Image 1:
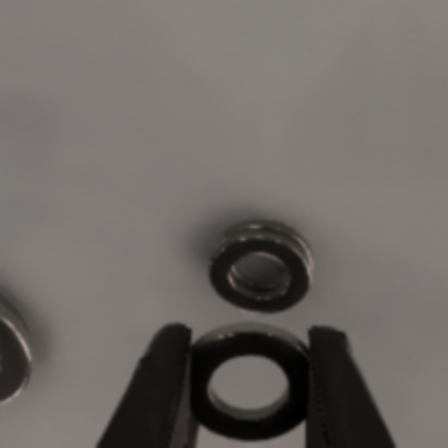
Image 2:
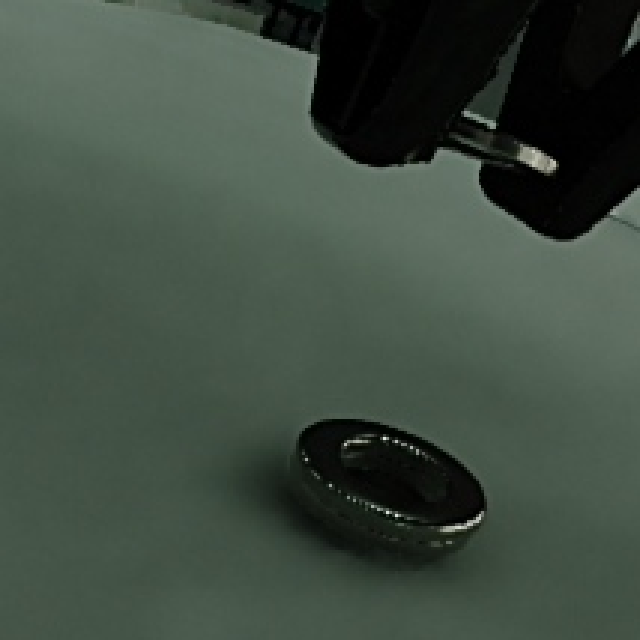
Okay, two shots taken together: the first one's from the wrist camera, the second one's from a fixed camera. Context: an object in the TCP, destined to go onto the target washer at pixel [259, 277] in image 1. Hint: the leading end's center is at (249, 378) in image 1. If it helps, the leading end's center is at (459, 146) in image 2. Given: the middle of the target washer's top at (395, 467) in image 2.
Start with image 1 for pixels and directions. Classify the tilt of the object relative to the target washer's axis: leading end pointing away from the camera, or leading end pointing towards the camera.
Away
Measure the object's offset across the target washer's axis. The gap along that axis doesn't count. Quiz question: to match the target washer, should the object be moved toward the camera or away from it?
Away from it
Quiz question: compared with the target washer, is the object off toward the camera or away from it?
Toward it
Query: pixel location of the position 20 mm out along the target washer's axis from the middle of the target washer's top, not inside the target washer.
(250, 371)
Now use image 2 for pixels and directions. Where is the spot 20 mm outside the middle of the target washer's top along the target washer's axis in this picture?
(473, 277)
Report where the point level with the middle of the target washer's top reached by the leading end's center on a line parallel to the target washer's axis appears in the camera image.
(355, 410)
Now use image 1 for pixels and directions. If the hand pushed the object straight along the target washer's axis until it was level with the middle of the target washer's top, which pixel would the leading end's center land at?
(263, 232)
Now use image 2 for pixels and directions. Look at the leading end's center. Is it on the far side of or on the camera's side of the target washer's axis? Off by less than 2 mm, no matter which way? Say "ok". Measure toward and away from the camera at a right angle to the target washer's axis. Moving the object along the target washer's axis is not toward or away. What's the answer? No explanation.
Far side
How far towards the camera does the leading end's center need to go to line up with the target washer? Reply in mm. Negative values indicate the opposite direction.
9.4
